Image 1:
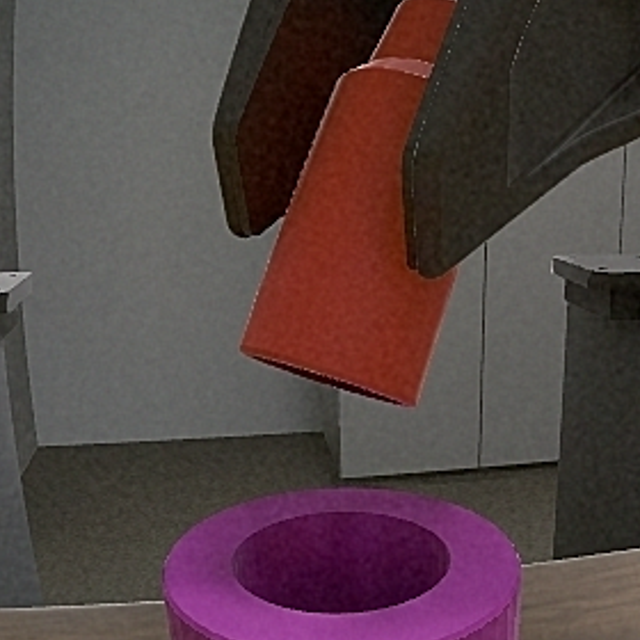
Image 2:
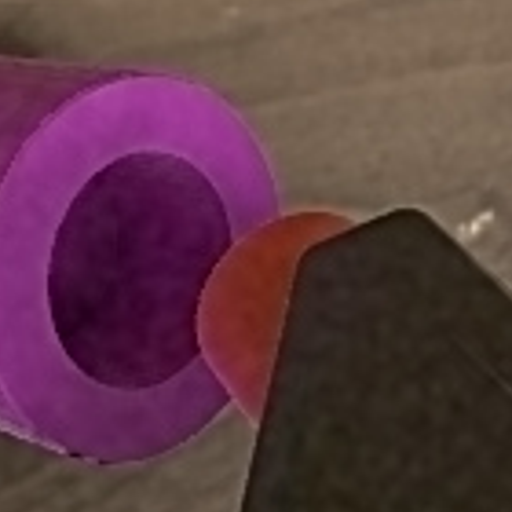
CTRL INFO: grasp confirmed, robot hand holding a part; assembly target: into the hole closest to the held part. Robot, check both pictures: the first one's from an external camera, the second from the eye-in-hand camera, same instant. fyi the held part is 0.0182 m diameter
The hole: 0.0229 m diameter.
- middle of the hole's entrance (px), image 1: [340, 557]
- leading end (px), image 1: [326, 381]
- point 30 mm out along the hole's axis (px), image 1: [333, 267]
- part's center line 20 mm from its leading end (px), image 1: [390, 190]
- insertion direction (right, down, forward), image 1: [-0.04, 0.97, 0.25]
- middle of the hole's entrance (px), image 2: [144, 271]
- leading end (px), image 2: [291, 301]
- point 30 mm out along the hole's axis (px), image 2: [378, 323]
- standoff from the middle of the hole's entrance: 19.0 mm
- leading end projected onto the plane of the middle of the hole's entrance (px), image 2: [150, 269]
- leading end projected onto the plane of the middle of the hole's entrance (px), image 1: [333, 557]
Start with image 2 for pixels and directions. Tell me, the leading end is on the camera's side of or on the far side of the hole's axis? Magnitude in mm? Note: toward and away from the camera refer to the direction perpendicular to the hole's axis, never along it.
far side, 0.7 mm
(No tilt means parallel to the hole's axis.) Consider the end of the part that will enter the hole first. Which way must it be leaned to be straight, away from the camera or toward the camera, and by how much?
Toward the camera, 12.4°
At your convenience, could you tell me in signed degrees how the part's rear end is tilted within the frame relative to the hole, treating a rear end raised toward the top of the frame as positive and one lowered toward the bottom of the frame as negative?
-23.6°
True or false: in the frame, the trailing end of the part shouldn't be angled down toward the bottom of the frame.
True
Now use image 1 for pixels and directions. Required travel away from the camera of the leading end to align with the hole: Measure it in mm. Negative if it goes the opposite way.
0.0
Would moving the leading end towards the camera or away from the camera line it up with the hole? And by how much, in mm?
0.0 mm
